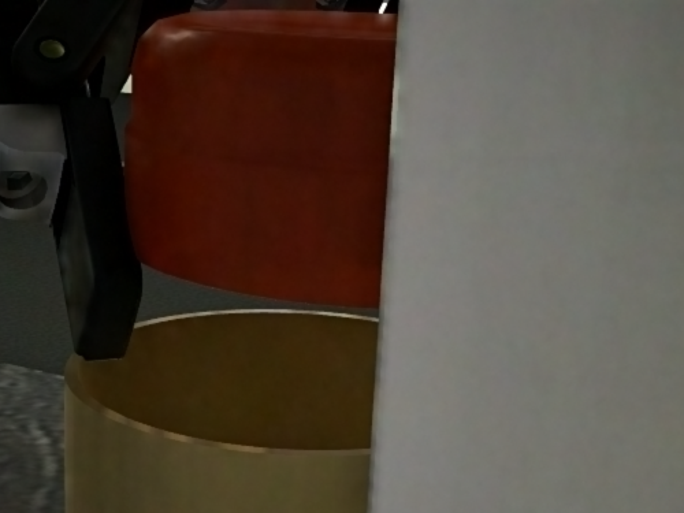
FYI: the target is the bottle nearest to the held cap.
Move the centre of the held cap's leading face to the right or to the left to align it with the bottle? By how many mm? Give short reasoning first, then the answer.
Lower end at (362,248), bottle at (291,370)
Gap along the axis ≈ 16.3 mm
Pushed straight on, it lands at (357,348)
Its miss has a component of 64.6 px to the right
Scale that way ≈ 6.46 px/mm
Offset = 64.6 / 6.46 = 10.0 mm
Answer: Left, 10.0 mm

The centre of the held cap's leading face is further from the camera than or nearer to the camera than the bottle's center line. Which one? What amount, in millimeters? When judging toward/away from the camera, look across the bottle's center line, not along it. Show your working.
Lower end at (362,248), bottle at (291,370)
Gap along the axis ≈ 16.3 mm
Pushed straight on, it lands at (357,348)
Its miss has a component of 25.6 px further from the camera
Scale that way ≈ 1.92 px/mm
Offset = 25.6 / 1.92 = 13.3 mm
Answer: Further, 13.3 mm

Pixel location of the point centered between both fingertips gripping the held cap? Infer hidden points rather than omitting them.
(369,354)

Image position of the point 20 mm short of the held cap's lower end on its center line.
(369,120)

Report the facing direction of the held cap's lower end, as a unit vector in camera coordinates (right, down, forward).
[-0.04, 0.96, 0.27]

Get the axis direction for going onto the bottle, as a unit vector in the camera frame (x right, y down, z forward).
[-0.04, 0.96, 0.27]

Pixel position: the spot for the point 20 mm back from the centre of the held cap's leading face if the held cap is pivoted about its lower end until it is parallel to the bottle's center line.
(369,120)

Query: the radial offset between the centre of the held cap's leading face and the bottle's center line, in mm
16.6 mm
